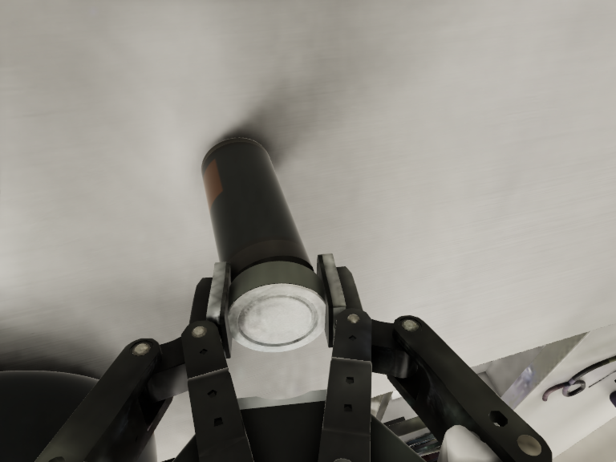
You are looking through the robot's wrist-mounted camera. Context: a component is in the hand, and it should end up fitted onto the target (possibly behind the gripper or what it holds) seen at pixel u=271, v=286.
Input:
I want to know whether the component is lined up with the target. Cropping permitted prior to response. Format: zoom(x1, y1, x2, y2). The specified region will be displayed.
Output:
zoom(200, 150, 390, 340)
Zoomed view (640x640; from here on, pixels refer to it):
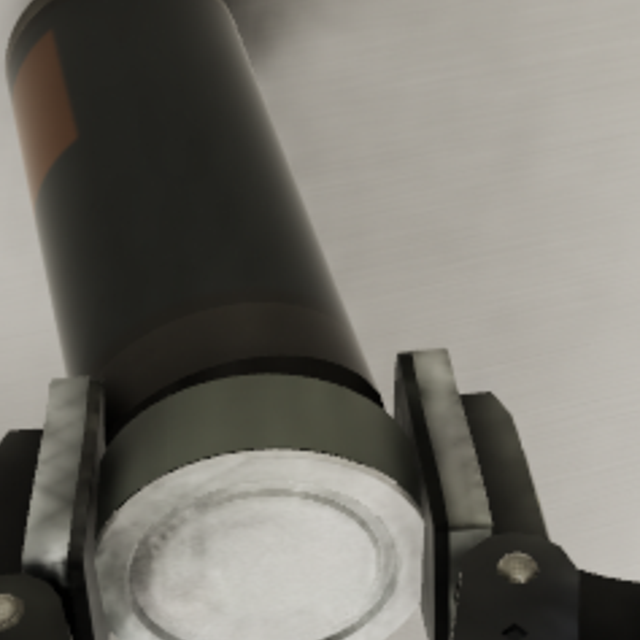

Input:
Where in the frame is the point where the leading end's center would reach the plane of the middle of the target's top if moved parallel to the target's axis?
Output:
(238, 430)

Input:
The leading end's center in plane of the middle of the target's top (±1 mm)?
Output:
no

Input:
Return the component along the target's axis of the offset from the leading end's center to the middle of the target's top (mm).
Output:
10

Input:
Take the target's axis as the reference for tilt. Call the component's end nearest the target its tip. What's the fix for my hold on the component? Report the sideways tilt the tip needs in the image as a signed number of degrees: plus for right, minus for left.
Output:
-9°

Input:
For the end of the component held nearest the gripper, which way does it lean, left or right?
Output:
left

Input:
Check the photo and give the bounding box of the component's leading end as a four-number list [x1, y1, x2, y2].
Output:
[92, 373, 418, 599]

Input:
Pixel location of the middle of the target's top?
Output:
(242, 459)

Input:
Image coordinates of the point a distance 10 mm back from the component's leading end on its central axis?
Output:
(262, 557)

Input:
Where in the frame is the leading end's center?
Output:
(257, 494)

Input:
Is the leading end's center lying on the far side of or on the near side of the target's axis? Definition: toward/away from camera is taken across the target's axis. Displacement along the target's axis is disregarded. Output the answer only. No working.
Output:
near side

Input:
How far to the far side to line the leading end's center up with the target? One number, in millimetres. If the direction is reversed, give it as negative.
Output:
+6

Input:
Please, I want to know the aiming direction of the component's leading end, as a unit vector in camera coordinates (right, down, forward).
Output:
[-0.12, -0.62, 0.77]

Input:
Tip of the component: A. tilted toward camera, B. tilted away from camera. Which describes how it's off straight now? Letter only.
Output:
B

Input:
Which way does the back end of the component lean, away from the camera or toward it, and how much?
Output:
Toward the camera, 9 degrees.

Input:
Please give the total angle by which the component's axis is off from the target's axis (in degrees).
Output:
13
